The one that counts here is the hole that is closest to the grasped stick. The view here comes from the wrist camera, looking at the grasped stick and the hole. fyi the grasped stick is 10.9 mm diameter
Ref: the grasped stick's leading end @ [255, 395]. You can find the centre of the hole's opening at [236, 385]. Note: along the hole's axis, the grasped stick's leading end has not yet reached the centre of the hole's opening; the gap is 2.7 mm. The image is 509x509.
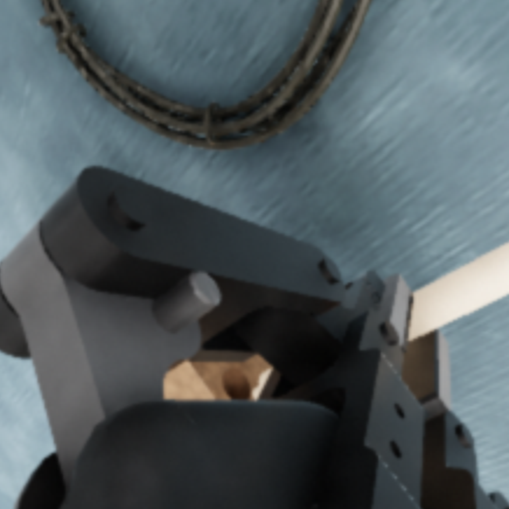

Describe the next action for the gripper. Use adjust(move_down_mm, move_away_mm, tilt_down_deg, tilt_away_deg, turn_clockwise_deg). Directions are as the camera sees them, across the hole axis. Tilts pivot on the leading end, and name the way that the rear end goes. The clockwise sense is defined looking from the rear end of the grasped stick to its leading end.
adjust(-5.8, -3.0, 0, -3, 0)
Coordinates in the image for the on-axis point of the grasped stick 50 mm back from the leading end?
[385, 330]
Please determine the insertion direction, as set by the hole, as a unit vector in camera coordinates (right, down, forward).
[-0.65, 0.40, 0.65]
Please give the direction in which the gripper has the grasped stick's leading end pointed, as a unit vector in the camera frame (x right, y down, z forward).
[-0.68, 0.40, 0.61]
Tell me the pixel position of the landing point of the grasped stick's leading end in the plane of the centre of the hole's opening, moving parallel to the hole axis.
[250, 398]
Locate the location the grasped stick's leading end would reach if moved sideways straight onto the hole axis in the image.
[242, 382]
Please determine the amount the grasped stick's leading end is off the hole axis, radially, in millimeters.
6.5 mm
